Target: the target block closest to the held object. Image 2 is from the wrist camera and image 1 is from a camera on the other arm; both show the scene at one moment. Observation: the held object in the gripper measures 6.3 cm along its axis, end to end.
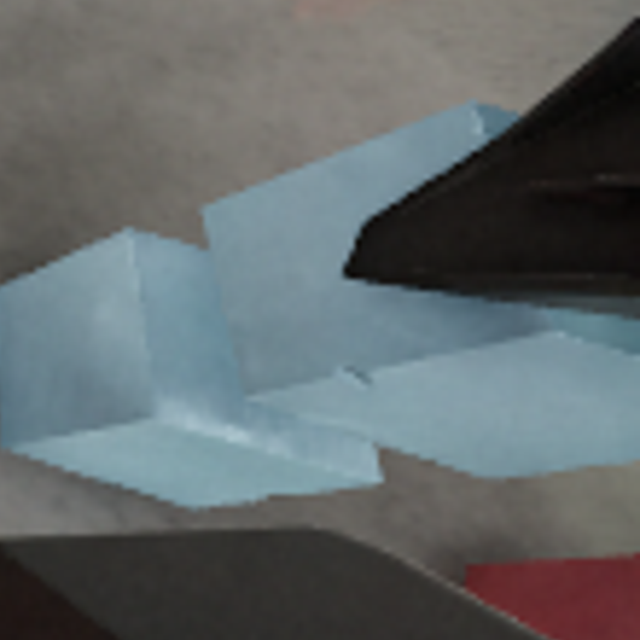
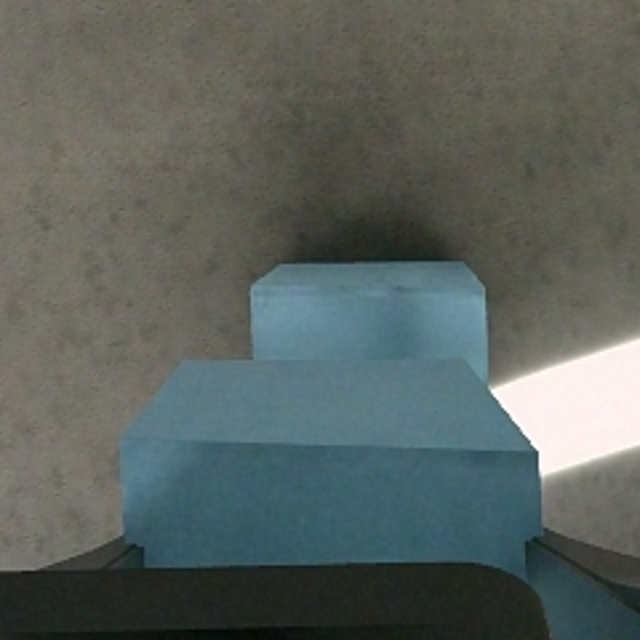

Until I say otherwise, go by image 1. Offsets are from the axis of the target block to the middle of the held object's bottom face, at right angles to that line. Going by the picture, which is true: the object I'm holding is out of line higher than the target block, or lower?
lower
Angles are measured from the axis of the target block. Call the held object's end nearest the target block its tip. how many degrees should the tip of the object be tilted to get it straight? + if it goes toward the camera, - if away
-5°
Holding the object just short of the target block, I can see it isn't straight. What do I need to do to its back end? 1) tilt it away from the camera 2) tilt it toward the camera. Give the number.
2
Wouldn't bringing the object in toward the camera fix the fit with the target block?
No
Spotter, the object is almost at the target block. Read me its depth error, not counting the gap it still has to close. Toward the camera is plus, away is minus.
+12 mm
